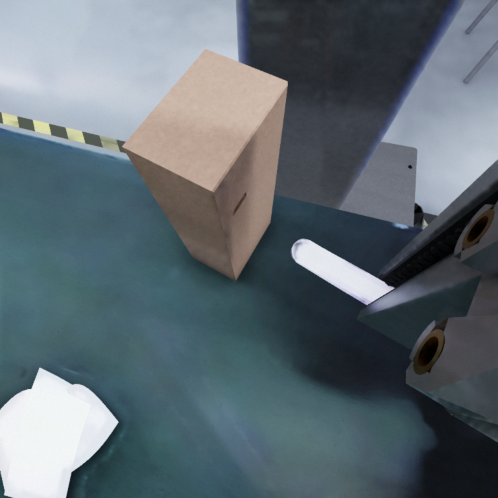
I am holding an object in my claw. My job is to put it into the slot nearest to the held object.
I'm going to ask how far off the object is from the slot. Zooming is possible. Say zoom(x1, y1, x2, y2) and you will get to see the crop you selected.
zoom(180, 140, 370, 330)
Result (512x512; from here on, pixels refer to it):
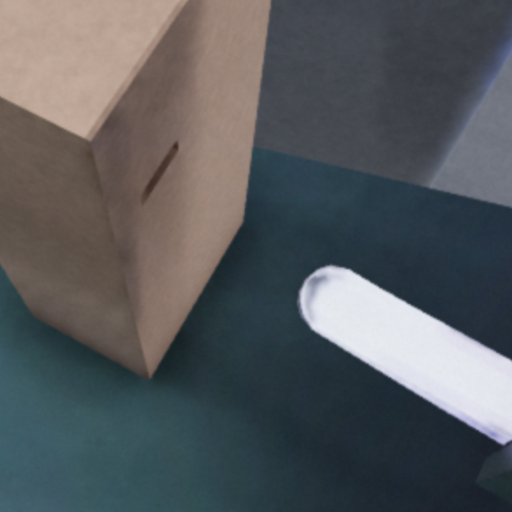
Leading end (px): (304, 283)
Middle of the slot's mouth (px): (159, 172)
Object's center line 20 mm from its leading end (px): (421, 351)
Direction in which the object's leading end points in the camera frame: [-0.86, -0.51, 0.04]
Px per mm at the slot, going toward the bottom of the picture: 6.5
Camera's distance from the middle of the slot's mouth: 12.2 cm
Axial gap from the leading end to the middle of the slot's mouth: 28 mm
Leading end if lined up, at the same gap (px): (320, 252)
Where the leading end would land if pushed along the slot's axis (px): (145, 202)
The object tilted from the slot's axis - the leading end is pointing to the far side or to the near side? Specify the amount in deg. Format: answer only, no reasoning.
7.9 degrees to the near side
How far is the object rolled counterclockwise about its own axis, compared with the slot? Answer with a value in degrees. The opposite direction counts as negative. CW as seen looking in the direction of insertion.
1.6
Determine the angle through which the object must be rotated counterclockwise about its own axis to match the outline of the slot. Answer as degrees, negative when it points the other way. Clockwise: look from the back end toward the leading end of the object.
-1.6
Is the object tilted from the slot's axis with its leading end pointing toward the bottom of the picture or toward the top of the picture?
Up
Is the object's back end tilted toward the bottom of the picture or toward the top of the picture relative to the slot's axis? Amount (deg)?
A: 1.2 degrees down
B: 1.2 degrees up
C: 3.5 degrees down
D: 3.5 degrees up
C
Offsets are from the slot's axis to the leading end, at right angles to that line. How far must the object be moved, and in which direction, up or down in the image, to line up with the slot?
5 mm up
